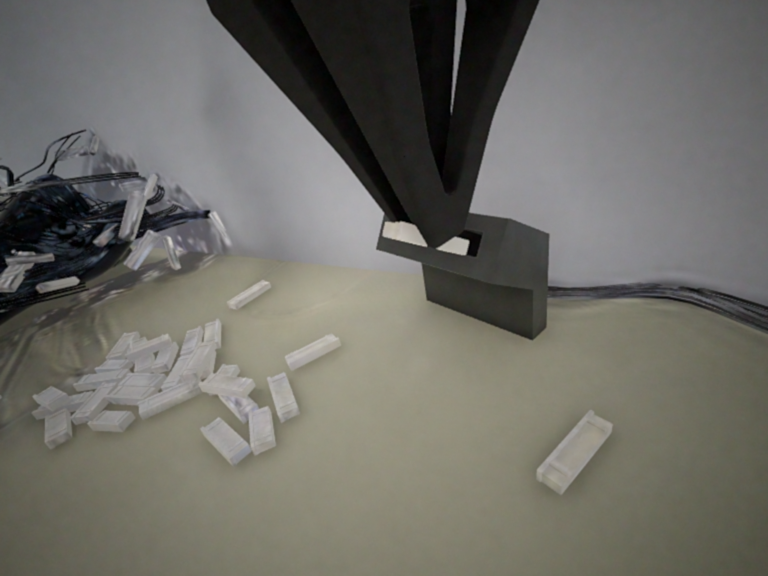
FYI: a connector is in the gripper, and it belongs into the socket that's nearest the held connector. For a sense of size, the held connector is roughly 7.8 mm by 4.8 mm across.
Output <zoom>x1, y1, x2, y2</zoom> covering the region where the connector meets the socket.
<zoom>370, 170, 580, 380</zoom>
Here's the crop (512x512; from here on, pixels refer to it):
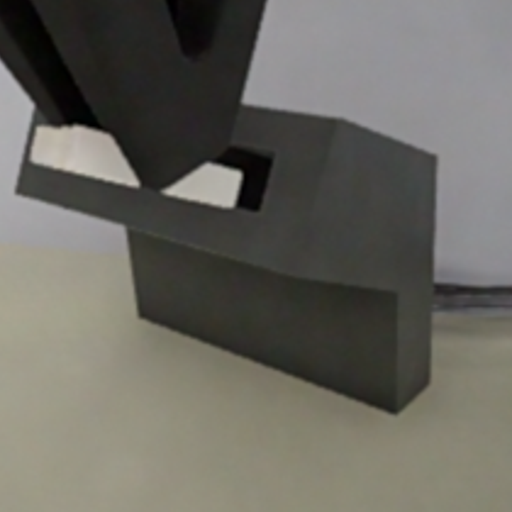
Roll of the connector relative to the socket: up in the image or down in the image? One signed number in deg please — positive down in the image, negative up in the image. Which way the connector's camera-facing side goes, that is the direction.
-1
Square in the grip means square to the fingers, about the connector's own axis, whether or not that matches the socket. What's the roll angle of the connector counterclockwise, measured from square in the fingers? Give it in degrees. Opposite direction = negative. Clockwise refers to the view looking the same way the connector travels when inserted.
+1
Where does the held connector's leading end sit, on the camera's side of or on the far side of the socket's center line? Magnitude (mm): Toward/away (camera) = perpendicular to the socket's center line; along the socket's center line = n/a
Camera's side, 9.2 mm
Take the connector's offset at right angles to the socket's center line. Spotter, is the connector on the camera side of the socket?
Yes
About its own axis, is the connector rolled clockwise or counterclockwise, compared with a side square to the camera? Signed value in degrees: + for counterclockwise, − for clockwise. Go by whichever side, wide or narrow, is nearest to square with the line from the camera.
+3
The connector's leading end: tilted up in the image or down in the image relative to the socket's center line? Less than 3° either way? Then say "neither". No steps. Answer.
neither
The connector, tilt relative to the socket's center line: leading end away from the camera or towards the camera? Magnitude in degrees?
0°
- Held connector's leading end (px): (215, 186)
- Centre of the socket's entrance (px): (234, 175)
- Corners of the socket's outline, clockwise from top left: (210, 139), (276, 151), (259, 214), (194, 198)
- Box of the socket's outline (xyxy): [194, 139, 276, 214]
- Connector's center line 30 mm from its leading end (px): (60, 145)
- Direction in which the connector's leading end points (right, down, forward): [0.72, 0.08, 0.69]
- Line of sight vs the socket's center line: 36°
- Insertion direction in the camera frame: [0.72, 0.07, 0.69]
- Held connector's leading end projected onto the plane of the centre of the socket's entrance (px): (280, 202)
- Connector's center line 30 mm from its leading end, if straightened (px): (59, 148)
